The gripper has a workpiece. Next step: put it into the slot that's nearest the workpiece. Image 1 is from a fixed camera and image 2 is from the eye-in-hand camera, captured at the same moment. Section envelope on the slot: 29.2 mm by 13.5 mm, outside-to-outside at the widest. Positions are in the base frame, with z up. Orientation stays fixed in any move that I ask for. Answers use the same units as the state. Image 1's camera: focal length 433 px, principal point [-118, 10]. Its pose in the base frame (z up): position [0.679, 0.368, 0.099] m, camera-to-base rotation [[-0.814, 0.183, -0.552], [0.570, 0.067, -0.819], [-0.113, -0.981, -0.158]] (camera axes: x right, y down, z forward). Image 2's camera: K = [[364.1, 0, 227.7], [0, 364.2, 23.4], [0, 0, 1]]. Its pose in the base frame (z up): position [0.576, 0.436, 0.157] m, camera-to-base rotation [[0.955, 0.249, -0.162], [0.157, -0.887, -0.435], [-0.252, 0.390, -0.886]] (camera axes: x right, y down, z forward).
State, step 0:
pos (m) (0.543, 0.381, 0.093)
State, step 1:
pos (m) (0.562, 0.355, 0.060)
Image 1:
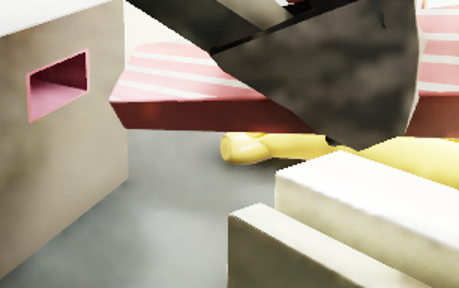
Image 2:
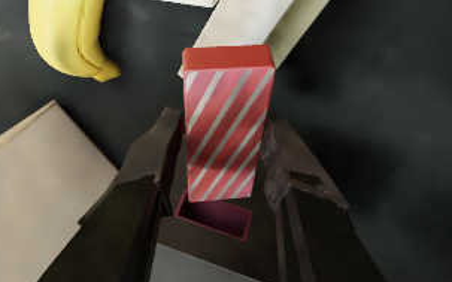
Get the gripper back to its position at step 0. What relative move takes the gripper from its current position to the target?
(-0.019, 0.026, 0.033)
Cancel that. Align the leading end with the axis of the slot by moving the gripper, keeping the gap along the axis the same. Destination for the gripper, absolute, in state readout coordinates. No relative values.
(0.562, 0.355, 0.056)
